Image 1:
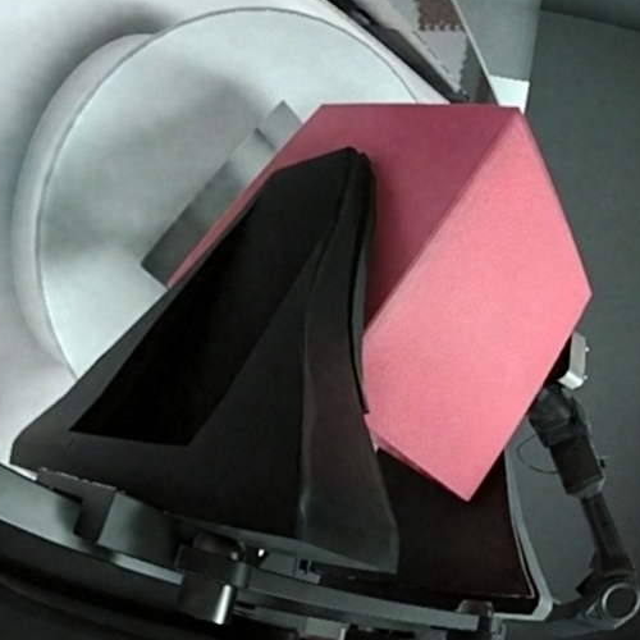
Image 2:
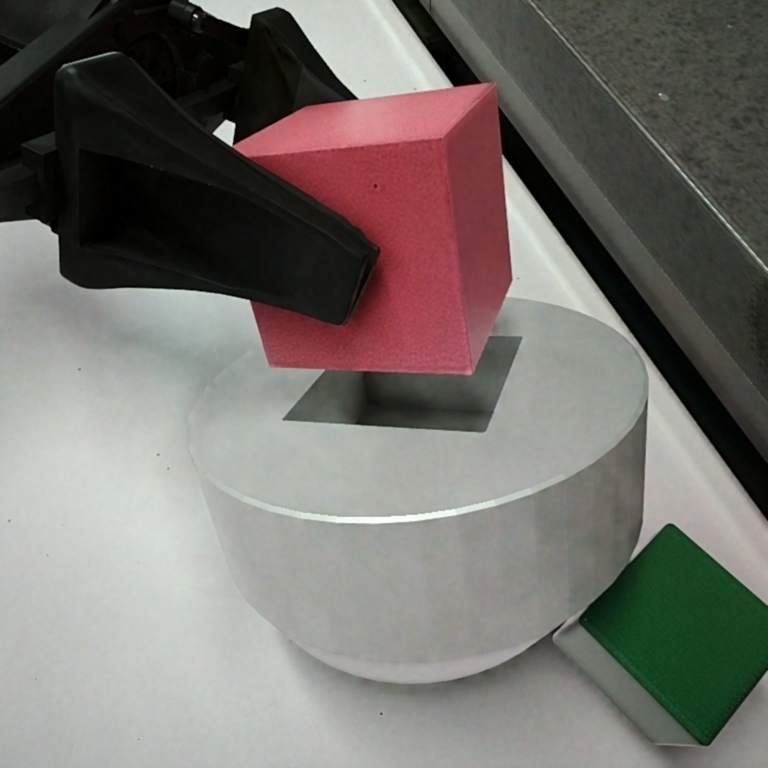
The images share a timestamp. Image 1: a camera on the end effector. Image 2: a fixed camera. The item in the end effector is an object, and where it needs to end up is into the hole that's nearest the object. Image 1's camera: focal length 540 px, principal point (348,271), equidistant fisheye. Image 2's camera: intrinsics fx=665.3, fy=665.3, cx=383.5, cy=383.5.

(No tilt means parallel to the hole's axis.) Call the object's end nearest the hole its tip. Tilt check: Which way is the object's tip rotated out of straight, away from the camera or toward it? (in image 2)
The tip is rotated 4° away from the camera.
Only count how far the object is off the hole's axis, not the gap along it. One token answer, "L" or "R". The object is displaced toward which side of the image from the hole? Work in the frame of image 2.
L
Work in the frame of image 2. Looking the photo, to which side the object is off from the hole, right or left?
Left
